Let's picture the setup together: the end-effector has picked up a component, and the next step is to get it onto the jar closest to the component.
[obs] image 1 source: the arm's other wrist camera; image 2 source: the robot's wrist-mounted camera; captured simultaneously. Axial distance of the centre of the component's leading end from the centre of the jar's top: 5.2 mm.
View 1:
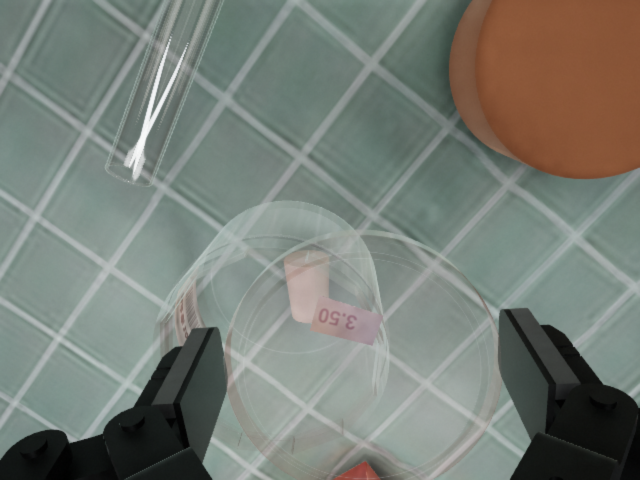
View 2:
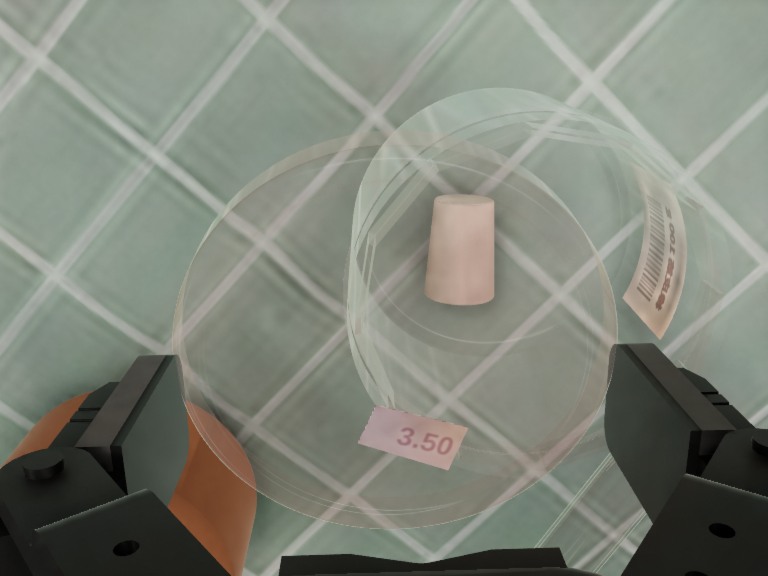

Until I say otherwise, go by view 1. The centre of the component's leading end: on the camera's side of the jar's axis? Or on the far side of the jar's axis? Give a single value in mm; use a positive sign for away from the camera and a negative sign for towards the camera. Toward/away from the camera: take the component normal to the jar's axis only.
-8

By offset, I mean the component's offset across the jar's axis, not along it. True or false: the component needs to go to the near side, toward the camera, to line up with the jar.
False

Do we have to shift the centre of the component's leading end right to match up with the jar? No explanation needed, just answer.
No

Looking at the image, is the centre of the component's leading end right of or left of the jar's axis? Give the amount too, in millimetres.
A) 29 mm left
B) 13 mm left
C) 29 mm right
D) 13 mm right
C

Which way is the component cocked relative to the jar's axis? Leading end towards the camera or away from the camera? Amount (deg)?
6° away

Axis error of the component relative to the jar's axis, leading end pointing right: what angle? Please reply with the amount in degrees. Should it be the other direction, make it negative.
1
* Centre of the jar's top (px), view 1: (270, 360)
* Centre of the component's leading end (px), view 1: (360, 358)
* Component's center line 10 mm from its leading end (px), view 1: (360, 373)
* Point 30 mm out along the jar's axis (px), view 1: (254, 417)
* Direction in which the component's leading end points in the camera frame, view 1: [0.06, -0.19, 0.98]
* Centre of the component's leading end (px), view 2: (394, 336)
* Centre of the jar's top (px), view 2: (539, 314)
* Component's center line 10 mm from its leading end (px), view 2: (396, 363)
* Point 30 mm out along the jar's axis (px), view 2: (578, 383)
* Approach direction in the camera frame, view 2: [-0.03, -0.35, 0.94]
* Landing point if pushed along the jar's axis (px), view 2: (393, 326)
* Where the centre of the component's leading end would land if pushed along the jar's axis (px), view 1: (359, 350)
